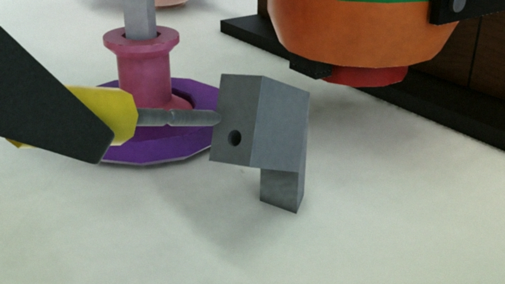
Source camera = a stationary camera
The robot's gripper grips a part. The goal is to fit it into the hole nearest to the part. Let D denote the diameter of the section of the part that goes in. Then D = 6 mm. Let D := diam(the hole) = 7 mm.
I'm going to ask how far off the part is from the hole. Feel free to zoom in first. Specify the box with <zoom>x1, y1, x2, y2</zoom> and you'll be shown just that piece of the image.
<zoom>130, 40, 270, 180</zoom>
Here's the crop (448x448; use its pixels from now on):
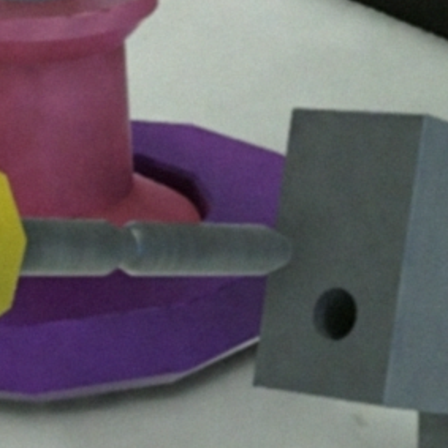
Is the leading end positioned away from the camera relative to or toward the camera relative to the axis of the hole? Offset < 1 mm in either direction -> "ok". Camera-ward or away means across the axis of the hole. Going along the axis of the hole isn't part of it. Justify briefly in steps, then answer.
Leading end at [283, 250], hole at [334, 314]
Gap along the axis ≈ 17.9 mm
Pushed straight in, it lands at [366, 268]
Its miss has a component of 22.6 px toward the camera
Scale that way ≈ 6.3 px/mm
Offset = 22.6 / 6.3 = 3.6 mm
So: Toward
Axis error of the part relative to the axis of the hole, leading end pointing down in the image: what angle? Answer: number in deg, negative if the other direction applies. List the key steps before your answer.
Leading end at [283, 250]
30 mm back along its center line: [98, 247]
If it were straight, that would be at [116, 214]
The difference has a component of 35.8 px down in the image
At about 9.27 px/mm, that's 35.8 / 9.27 = 3.9 mm
Its back end leans asin(3.9 / 30) = 7° that way, so its leading end points up in the image
So: -7
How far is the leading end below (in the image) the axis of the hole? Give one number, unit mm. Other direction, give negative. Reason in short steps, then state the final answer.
Leading end at [283, 250], hole at [334, 314]
Gap along the axis ≈ 17.9 mm
Pushed straight in, it lands at [366, 268]
Its miss has a component of 51.1 px up in the image
Scale that way ≈ 7.69 px/mm
Offset = 51.1 / 7.69 = 6.6 mm
So: -6.6
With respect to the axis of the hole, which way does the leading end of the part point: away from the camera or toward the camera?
Toward
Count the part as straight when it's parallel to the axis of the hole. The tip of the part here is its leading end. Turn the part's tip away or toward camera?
away
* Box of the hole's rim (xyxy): [313, 287, 357, 340]
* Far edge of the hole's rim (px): [313, 309]
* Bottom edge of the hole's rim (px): [329, 340]
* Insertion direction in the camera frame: [0.55, 0.09, 0.83]
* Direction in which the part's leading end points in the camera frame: [0.62, -0.02, 0.79]
